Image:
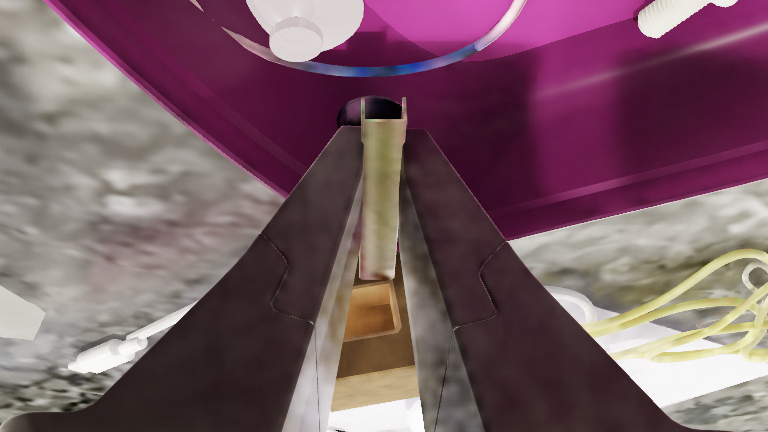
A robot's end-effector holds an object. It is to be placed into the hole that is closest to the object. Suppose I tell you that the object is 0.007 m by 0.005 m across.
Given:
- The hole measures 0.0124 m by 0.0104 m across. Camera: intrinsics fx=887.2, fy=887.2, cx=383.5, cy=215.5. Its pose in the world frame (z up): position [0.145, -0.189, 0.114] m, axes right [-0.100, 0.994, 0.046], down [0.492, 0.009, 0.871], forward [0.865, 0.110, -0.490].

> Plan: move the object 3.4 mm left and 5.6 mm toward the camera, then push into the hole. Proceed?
No. Tilt the object's rear end 4° left and 4° toward the camera, pivoting on its leading end. Roll it 9° counterclockwise, as seen from its rear end. Then make that move, and slide it straight in.
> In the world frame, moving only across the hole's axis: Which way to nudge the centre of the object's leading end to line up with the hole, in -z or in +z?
+z
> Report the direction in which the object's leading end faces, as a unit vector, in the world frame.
[0.99, 0.07, 0.08]
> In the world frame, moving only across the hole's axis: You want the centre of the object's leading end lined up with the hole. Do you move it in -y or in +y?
-y
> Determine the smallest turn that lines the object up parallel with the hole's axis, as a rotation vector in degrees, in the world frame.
[-1, 5, 3]
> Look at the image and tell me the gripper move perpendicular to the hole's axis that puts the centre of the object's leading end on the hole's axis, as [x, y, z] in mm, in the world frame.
[0.4, -3.1, 5.7]
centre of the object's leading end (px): (376, 268)
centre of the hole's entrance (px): (363, 311)
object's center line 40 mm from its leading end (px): (382, 143)
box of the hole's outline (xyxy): [330, 283, 398, 339]
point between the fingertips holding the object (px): (388, 141)
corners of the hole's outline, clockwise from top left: (330, 293), (389, 283), (398, 329), (337, 339)
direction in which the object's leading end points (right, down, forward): [-0.03, 0.56, 0.83]
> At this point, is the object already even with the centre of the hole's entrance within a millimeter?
no
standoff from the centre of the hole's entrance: 7.6 mm
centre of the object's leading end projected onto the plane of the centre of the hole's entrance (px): (377, 284)
